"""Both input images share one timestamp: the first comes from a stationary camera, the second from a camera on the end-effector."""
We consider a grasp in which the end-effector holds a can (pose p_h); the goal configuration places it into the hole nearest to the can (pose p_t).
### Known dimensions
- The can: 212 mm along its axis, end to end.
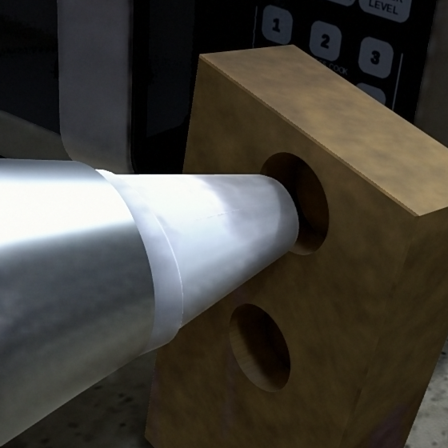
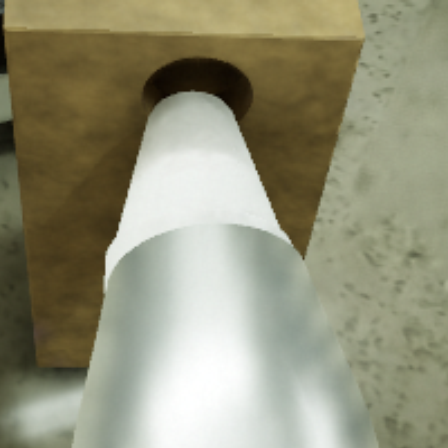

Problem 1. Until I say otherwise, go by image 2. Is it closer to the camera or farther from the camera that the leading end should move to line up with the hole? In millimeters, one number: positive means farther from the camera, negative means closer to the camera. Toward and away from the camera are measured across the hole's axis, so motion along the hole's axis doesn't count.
-2.6

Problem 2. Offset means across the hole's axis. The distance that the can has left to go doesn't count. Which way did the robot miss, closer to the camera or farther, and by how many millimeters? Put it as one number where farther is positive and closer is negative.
+2.6 mm

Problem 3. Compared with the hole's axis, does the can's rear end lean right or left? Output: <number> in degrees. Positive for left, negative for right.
0

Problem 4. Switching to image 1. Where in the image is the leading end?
(278, 213)

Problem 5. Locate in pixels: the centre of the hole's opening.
(292, 204)

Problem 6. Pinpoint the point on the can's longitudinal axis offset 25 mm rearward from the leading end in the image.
(183, 240)

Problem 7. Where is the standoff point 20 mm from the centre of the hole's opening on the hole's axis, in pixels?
(218, 224)

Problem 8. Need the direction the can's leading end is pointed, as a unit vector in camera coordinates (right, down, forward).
[0.66, -0.28, 0.70]

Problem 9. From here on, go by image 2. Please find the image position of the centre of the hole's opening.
(197, 98)

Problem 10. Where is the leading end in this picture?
(190, 114)

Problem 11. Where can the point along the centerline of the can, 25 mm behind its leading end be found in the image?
(197, 206)

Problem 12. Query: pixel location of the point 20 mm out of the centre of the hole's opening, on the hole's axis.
(203, 170)

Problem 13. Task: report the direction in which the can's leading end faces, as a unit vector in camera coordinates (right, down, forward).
[-0.07, -0.84, 0.54]

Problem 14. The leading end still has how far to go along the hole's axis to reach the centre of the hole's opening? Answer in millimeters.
2.1 mm

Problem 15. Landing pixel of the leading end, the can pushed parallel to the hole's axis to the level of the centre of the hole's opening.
(189, 107)

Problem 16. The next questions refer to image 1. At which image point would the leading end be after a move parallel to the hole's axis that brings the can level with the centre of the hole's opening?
(285, 211)

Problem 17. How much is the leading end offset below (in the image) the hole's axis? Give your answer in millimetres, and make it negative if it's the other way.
1.1

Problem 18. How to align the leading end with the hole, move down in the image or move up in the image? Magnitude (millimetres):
1.1 mm up

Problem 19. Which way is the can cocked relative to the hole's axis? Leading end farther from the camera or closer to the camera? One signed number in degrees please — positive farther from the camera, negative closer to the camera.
0
